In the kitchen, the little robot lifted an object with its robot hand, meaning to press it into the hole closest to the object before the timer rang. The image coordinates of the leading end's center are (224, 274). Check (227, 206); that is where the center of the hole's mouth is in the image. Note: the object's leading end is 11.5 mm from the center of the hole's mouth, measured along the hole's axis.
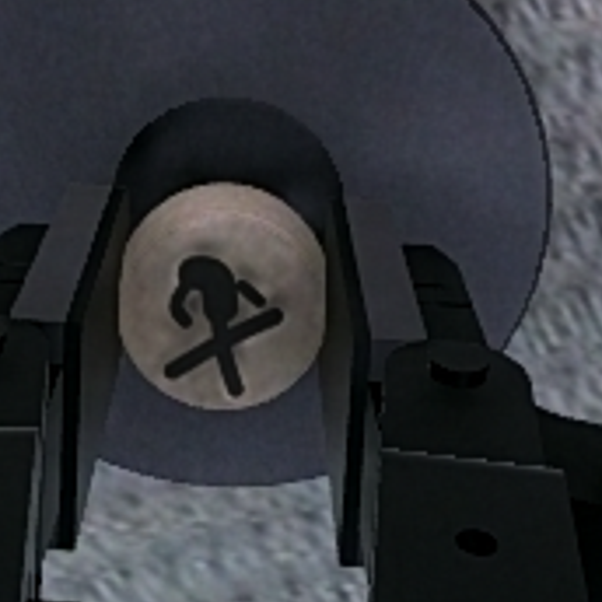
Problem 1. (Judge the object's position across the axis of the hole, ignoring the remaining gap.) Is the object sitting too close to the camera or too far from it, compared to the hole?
Too far
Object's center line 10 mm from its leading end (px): (221, 312)
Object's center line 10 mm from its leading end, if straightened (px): (220, 318)
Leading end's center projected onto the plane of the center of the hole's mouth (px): (228, 229)
